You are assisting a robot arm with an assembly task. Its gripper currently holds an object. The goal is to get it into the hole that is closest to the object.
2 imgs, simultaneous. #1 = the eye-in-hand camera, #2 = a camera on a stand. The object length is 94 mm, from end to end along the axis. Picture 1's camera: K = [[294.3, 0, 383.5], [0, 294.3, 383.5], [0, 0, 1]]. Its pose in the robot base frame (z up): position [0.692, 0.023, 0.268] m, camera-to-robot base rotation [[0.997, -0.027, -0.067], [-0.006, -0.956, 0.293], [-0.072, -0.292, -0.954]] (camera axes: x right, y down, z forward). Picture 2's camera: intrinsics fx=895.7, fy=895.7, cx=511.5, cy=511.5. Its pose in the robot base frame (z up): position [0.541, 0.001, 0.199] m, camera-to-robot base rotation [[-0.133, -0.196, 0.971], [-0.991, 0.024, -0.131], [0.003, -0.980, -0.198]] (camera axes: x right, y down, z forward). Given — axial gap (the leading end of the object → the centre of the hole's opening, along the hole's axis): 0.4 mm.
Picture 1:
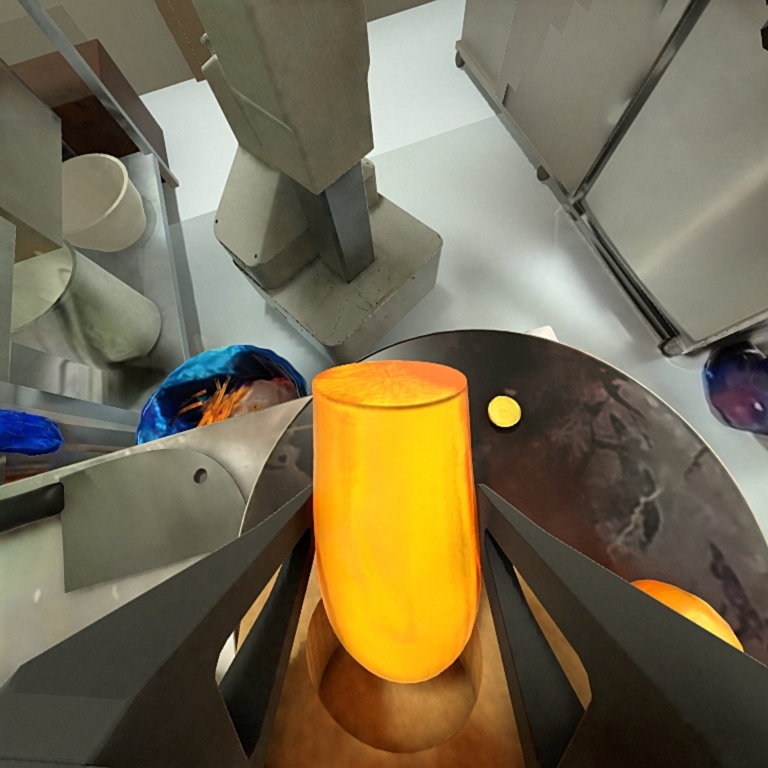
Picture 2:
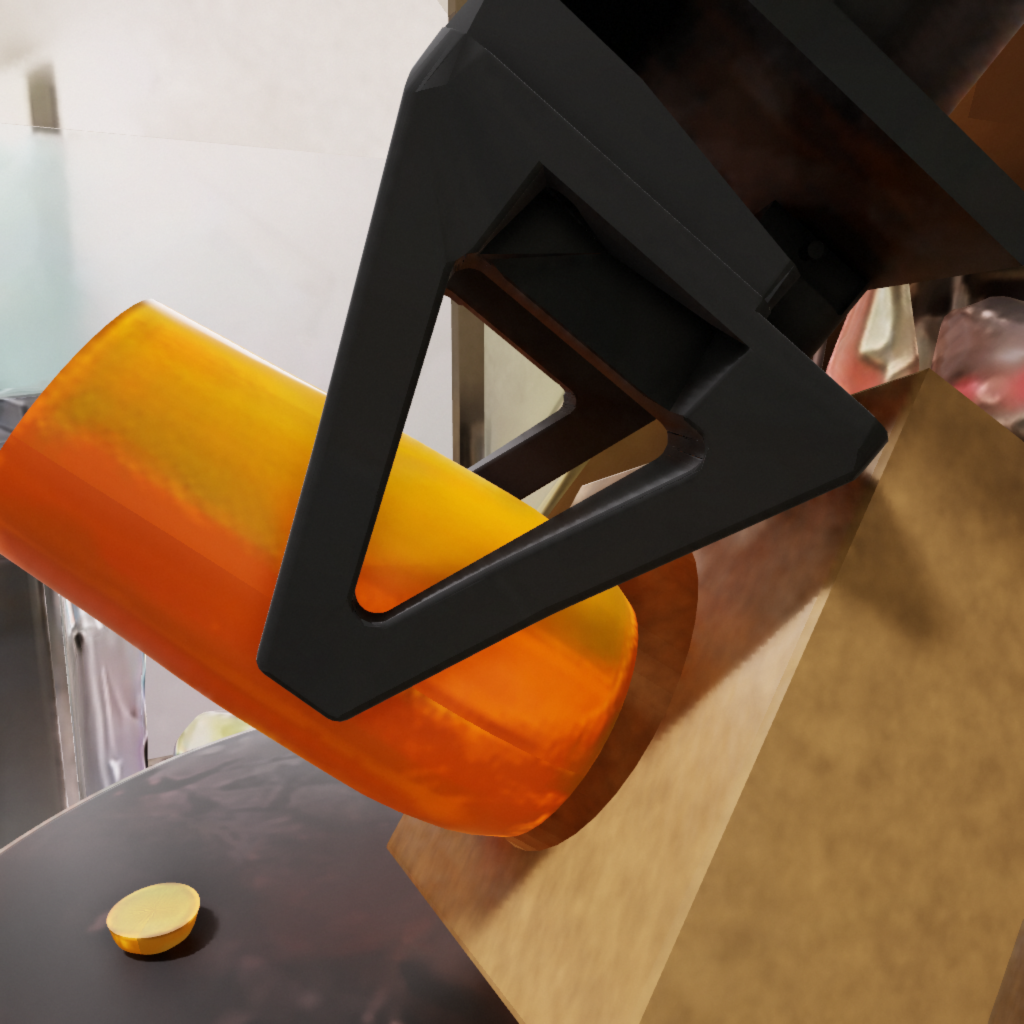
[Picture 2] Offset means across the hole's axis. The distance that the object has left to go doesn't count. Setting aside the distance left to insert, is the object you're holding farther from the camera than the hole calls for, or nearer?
Farther

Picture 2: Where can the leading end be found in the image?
(559, 708)

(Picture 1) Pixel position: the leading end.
(399, 609)

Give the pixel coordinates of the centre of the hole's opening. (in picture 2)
(590, 679)

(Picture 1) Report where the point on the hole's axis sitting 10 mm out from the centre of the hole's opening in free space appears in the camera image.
(390, 612)

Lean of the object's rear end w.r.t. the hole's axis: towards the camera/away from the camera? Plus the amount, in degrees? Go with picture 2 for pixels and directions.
0 degrees

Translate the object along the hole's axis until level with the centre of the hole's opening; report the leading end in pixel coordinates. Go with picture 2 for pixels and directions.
(561, 709)

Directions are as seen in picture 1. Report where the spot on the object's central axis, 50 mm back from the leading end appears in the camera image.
(393, 502)

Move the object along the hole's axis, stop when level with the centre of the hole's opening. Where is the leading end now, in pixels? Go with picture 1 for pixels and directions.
(399, 610)

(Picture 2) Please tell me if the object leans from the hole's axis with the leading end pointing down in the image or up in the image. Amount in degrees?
down, 1 degree

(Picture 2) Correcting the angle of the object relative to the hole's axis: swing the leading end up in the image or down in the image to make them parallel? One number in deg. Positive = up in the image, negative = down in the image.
1

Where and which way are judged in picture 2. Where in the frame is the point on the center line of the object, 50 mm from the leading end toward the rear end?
(317, 561)

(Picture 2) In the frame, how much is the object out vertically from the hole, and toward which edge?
7.2 mm, toward the bottom edge

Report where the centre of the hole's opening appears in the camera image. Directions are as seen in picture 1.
(391, 633)

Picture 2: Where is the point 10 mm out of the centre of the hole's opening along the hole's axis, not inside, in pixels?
(543, 650)

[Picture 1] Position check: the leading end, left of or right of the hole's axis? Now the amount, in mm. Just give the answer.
right, 3.3 mm

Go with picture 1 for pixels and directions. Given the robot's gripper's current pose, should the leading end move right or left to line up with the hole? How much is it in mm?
left, 3.3 mm
